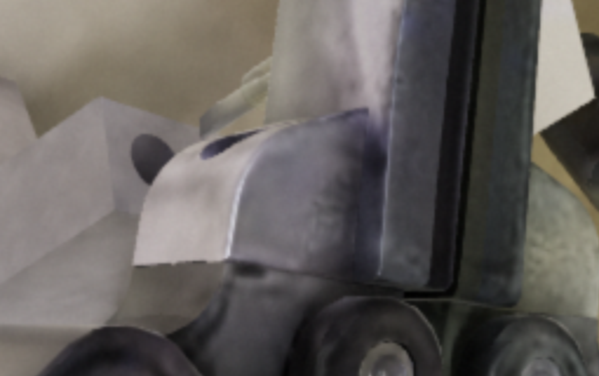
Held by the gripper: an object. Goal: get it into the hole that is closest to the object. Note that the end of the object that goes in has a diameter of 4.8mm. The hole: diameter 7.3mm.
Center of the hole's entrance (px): (155, 162)
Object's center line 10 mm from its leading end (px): (244, 100)
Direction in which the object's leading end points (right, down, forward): [-0.63, 0.38, 0.68]
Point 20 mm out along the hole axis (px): (283, 78)
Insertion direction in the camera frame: [-0.78, 0.50, 0.37]
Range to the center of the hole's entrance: 14.9 cm
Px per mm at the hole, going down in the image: 8.9
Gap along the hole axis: 4 mm
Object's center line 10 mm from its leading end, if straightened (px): (263, 87)
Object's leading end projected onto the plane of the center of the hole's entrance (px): (176, 144)

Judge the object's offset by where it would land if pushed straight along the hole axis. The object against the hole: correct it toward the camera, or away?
toward the camera

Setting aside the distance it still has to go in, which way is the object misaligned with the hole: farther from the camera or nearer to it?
Farther

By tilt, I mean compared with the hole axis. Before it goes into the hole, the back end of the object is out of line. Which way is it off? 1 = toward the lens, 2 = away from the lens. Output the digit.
1

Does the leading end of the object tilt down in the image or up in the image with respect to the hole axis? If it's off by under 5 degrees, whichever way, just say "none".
none

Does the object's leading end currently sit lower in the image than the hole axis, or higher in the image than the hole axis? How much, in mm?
0 mm
